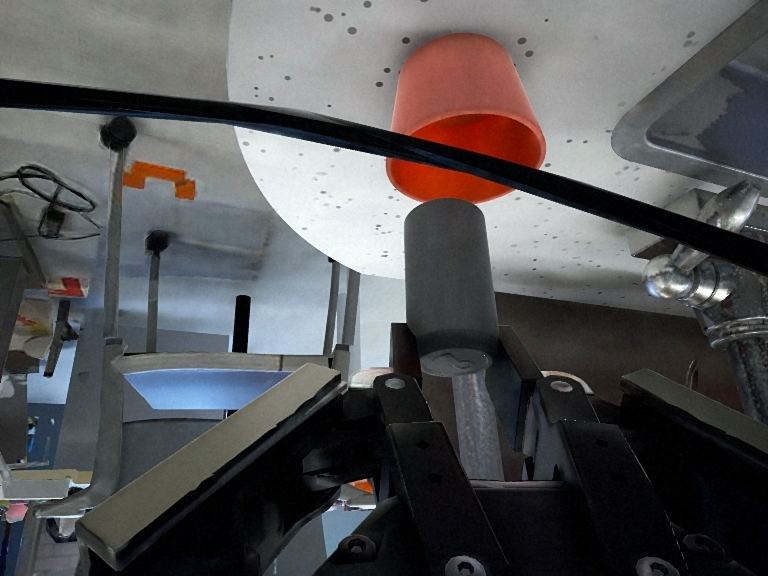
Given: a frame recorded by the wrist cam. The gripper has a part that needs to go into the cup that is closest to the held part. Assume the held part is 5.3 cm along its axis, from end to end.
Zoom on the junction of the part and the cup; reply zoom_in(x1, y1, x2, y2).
zoom_in(220, 60, 640, 480)
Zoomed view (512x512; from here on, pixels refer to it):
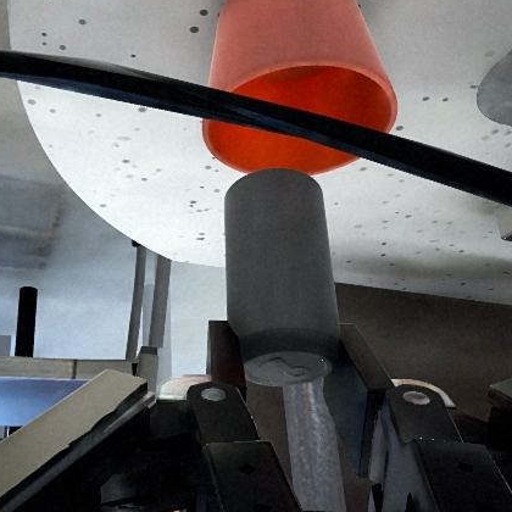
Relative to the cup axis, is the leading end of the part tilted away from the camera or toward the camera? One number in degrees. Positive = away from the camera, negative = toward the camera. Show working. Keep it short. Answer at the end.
If it were straight, the part would be seen about 60° from end-on
It's seen about 52° from end-on
Its back end leans 60 - 52 = 8° toward the camera, so its leading end points away from the camera
Answer: 8
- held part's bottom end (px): [272, 195]
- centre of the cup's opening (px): [298, 128]
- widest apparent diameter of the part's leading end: 97 px
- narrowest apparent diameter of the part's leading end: 59 px
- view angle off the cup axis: 55°
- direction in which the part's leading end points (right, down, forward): [0.00, -0.86, 0.51]
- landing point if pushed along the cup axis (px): [266, 129]
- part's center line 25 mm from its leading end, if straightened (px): [280, 276]
